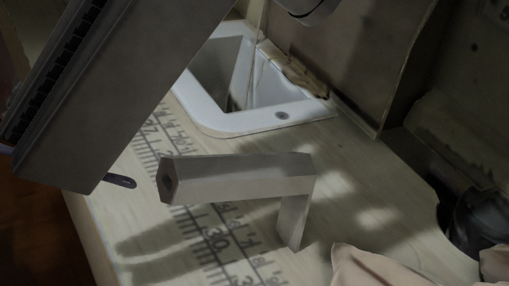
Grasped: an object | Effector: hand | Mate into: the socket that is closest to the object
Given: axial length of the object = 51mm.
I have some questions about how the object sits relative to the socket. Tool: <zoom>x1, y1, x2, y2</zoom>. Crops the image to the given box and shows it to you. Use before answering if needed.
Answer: <zoom>90, 130, 190, 230</zoom>
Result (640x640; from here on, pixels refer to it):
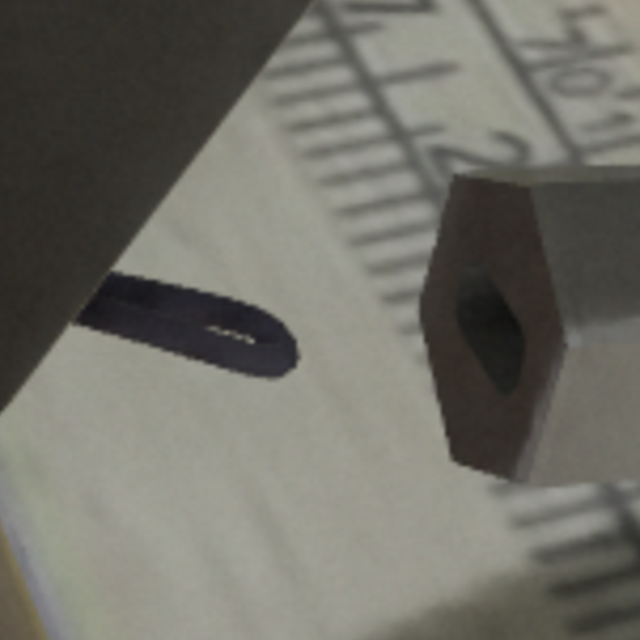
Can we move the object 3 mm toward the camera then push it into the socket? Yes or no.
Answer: No. Swing the object's tail end 15° down in the image and 14° away from the camera, pivoting on its leading end. Then make that move, and slide it straight in.
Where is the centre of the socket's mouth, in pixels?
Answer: [489, 327]
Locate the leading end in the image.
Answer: [294, 350]
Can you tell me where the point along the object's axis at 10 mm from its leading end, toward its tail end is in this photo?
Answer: [110, 301]
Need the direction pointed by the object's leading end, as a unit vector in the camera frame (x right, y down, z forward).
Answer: [0.65, 0.26, 0.71]
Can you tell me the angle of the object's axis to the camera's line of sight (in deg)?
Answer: 54
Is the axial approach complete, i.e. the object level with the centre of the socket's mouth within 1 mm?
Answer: No
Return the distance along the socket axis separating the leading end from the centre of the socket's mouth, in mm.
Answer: 8
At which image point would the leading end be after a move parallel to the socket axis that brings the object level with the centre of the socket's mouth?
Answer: [465, 339]
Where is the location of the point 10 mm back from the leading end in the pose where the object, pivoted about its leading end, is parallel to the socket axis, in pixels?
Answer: [79, 363]
